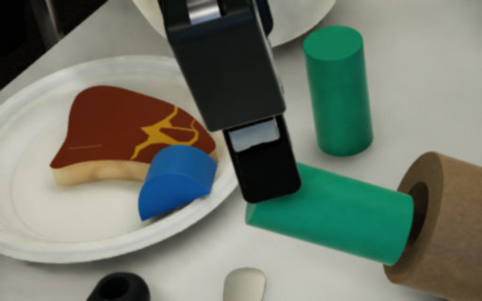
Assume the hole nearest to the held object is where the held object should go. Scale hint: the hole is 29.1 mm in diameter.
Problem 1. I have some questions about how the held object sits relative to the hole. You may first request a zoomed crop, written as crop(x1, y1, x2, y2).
crop(260, 70, 480, 290)
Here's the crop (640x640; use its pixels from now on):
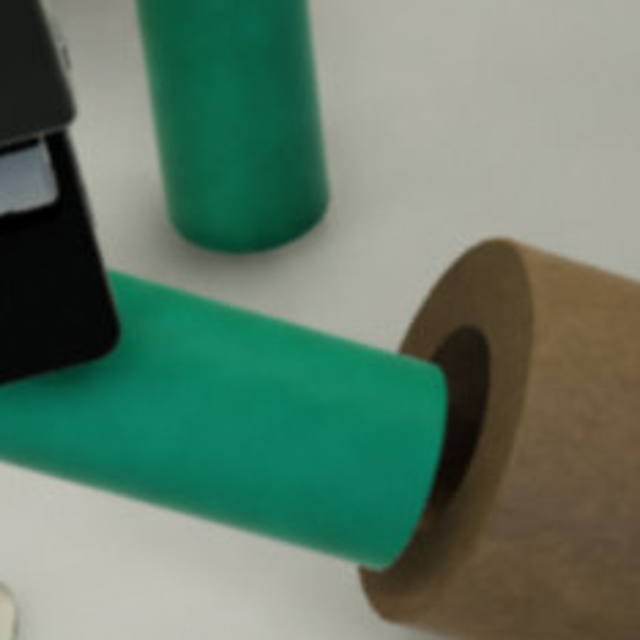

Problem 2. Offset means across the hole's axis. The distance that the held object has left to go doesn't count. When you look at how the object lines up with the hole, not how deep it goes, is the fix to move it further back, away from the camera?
Yes

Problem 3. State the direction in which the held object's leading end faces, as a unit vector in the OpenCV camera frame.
[0.95, 0.28, 0.12]

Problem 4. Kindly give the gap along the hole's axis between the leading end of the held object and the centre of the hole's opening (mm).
6.8 mm

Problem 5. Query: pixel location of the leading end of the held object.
x=408, y=468

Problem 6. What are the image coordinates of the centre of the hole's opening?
x=440, y=427

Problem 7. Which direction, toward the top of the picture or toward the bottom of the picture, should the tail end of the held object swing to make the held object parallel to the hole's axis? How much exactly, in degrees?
up, 1°

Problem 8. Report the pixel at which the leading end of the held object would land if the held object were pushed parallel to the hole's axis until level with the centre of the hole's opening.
x=454, y=482

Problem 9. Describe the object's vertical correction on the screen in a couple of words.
Move it up

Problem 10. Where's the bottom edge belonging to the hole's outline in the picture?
x=409, y=530

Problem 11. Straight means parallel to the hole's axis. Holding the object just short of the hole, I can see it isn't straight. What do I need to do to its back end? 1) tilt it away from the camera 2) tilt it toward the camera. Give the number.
2

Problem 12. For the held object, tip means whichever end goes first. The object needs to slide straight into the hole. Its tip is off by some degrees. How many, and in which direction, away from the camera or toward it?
5 degrees, toward the camera.

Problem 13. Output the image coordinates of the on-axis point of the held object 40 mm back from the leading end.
x=122, y=385

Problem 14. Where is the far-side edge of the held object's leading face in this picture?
x=382, y=459

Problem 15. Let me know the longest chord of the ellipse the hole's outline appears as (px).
214 px

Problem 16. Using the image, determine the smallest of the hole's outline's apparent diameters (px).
77 px

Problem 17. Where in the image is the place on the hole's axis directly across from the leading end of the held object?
x=395, y=413
